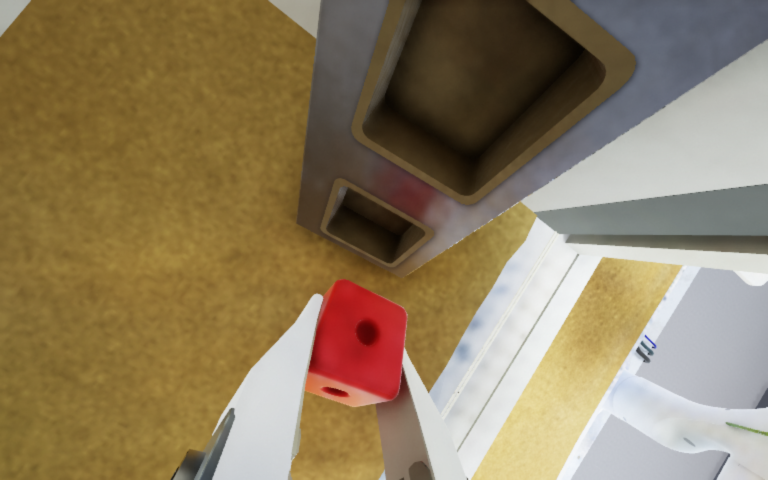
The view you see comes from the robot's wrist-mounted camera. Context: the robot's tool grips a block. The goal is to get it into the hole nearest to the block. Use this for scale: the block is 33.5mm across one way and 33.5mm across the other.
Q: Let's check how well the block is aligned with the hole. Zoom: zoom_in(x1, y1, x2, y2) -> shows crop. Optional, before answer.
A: zoom_in(190, 140, 530, 480)
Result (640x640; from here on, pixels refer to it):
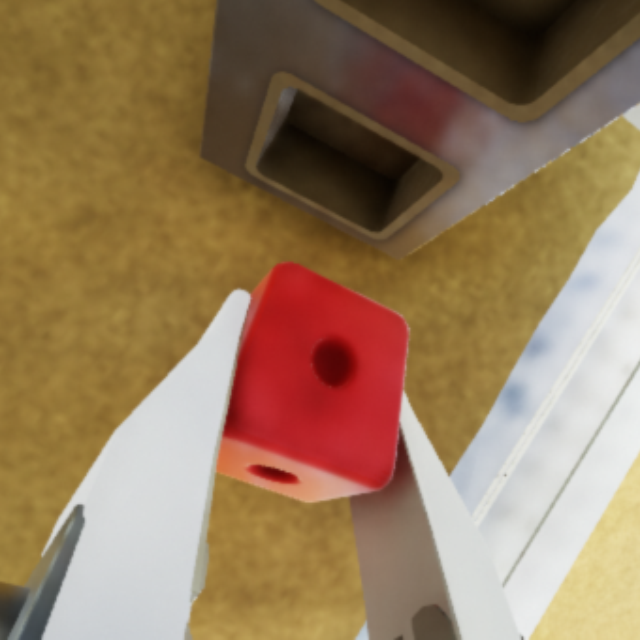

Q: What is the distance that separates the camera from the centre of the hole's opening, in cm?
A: 10.7 cm

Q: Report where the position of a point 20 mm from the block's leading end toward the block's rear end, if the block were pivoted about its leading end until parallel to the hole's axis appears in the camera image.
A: [282, 400]

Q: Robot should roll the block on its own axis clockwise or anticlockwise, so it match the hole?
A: anticlockwise

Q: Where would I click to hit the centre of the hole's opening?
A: [339, 172]

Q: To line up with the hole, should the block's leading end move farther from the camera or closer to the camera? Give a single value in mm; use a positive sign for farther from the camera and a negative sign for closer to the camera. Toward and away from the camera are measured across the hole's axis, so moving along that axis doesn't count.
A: -15.2

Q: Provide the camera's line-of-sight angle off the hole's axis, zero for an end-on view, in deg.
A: 56

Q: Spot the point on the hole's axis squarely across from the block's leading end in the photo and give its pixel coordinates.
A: [289, 278]

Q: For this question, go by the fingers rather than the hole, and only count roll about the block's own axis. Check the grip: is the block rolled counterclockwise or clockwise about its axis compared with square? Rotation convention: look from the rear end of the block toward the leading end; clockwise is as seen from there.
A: counterclockwise

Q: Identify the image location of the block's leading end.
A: [318, 313]

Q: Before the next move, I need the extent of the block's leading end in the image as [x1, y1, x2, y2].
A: [234, 251, 414, 359]

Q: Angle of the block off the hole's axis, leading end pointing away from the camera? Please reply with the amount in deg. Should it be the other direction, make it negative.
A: 13

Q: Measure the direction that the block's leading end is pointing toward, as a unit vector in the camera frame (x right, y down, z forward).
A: [0.17, -0.68, 0.71]

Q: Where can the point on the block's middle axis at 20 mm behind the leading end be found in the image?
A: [294, 398]

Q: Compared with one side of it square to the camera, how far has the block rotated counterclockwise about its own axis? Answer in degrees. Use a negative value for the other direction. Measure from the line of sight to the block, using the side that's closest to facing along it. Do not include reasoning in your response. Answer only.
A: -19

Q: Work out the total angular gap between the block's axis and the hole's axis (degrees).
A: 14
